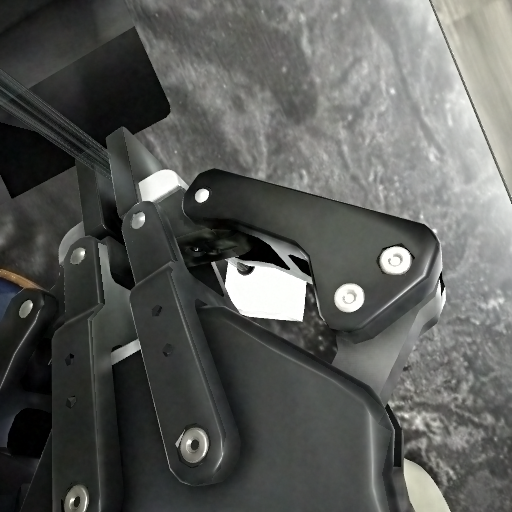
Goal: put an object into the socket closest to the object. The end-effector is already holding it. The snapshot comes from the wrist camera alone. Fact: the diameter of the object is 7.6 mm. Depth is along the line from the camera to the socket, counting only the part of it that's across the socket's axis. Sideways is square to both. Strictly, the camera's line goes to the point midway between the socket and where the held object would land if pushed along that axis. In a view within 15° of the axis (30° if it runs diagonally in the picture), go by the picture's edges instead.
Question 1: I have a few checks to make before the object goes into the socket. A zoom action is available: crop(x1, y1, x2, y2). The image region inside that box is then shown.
crop(200, 210, 300, 310)
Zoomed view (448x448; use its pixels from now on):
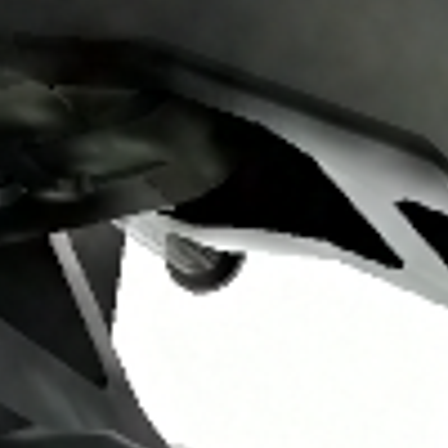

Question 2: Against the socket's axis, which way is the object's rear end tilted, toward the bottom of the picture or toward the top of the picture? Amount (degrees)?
Hard to tell from this view: somewhere between 14.0° up and 26.0° down. A closer look or another angle would help.

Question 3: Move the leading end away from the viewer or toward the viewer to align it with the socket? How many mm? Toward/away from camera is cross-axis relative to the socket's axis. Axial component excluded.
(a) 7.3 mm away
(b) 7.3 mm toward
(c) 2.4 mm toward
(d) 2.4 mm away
d

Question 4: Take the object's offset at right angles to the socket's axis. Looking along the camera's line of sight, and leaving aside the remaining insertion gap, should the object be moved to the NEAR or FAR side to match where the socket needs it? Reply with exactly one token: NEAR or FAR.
FAR

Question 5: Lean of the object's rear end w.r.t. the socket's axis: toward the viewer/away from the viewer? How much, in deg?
Unclear from this view: probably between 19.0° toward and 21.0° away. A closer look or another angle would help.
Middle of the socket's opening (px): (205, 249)
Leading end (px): (197, 245)
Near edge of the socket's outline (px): (236, 267)
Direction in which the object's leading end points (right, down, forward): [0.37, 0.30, 0.88]
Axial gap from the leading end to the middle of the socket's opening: 7.3 mm
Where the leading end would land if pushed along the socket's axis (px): (220, 258)
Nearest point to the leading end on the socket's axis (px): (183, 236)
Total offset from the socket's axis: 2.4 mm
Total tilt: 4.0°
